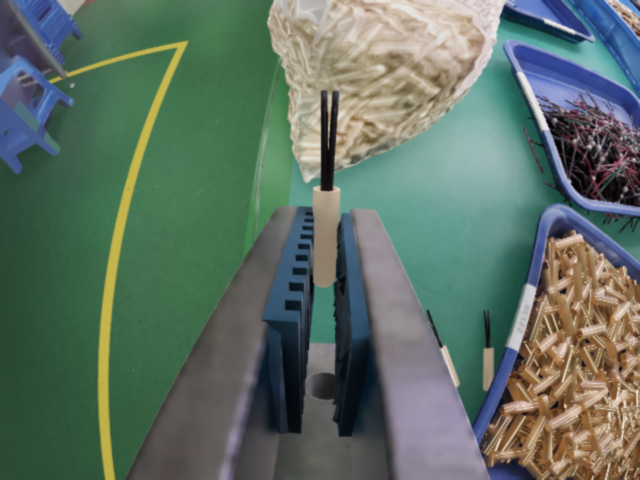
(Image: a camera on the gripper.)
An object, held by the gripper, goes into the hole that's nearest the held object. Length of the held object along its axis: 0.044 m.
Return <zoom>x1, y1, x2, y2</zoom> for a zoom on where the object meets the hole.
<zoom>160, 150, 490, 480</zoom>
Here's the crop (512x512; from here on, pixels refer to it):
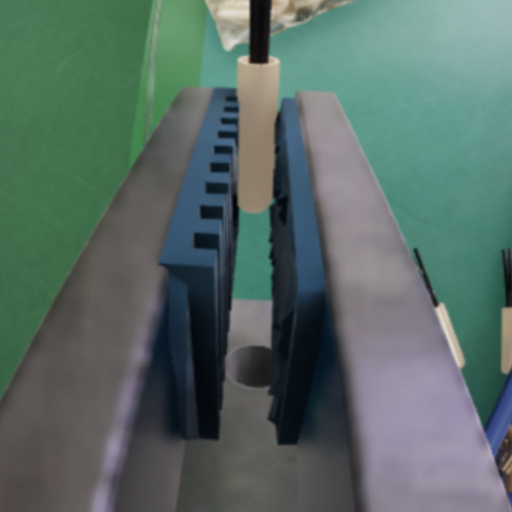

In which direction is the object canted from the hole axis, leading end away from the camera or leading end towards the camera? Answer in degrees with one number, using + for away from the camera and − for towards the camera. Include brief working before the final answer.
If it were straight, the object would be seen about 65° from end-on
It's seen about 59° from end-on
Its back end leans 65 - 59 = 6° towards the camera, so its leading end points away from the camera
Final answer: 6

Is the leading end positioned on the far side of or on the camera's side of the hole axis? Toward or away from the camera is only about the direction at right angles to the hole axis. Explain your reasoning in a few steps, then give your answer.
Leading end at (253, 207), hole at (256, 365)
Gap along the axis ≈ 31.2 mm
Pushed straight in, it lands at (244, 356)
Its miss has a component of 8.1 px away from the camera
Scale that way ≈ 3.61 px/mm
Offset = 8.1 / 3.61 = 2.2 mm
Final answer: far side

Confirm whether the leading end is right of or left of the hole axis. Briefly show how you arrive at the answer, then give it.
Leading end at (253, 207), hole at (256, 365)
Gap along the axis ≈ 31.2 mm
Pushed straight in, it lands at (244, 356)
Its miss has a component of 12.7 px left
Scale that way ≈ 5.45 px/mm
Offset = 12.7 / 5.45 = 2.3 mm
Final answer: left
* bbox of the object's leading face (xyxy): [234, 197, 271, 216]
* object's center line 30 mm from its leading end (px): (260, 9)
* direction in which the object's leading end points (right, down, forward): [-0.03, 0.92, 0.39]
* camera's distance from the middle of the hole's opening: 9.0 cm
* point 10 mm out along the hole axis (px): (259, 324)
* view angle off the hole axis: 46°
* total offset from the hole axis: 3.2 mm
